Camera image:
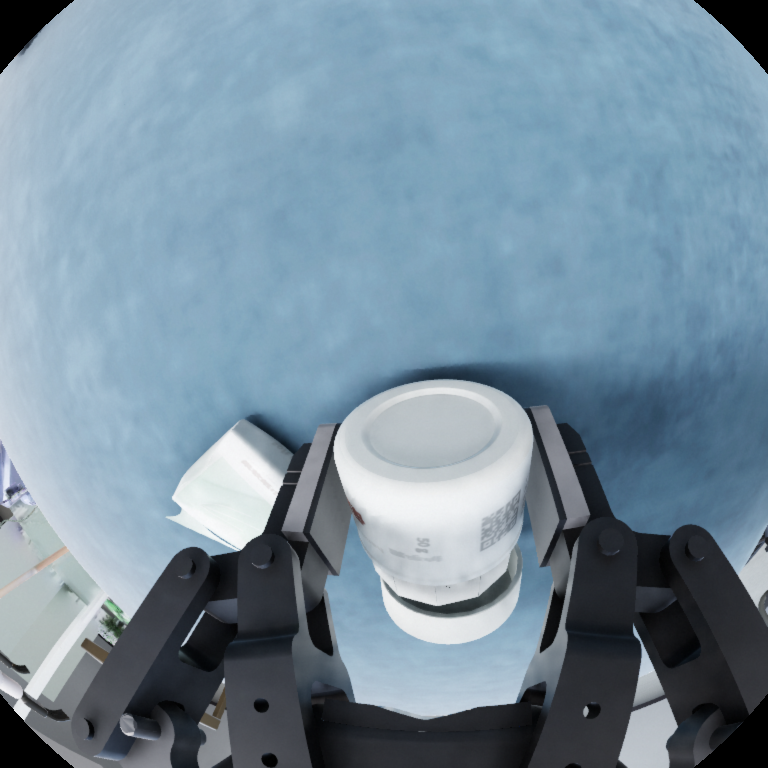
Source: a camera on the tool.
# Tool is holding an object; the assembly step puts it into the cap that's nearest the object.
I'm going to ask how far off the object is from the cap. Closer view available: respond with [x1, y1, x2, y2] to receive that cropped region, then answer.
[240, 280, 630, 670]
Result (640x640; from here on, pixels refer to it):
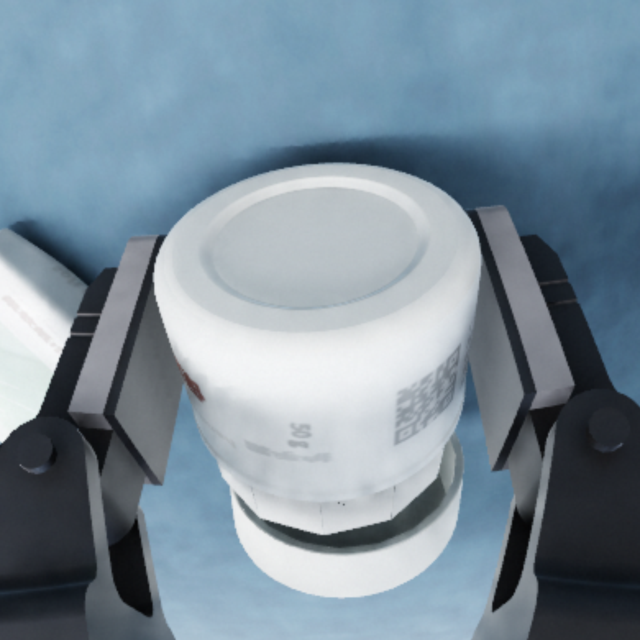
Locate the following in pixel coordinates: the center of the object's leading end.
(331, 432)
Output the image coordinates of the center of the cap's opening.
(346, 458)
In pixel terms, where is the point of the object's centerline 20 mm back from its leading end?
(326, 367)
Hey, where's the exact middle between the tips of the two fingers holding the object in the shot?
(321, 278)
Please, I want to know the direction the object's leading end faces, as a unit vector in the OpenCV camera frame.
[0.16, 0.88, 0.44]
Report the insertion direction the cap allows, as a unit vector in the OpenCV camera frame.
[0.12, 0.94, 0.32]
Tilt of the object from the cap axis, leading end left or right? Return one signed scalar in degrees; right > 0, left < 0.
+1.2
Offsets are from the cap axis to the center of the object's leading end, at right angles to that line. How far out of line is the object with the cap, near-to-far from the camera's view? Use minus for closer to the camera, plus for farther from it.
-3.9 mm
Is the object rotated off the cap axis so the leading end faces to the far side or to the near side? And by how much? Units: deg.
8.0 degrees to the far side
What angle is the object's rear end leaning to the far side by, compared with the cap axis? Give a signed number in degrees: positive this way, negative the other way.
-8.0
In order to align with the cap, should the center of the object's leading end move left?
No
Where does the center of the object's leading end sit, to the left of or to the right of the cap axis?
Left
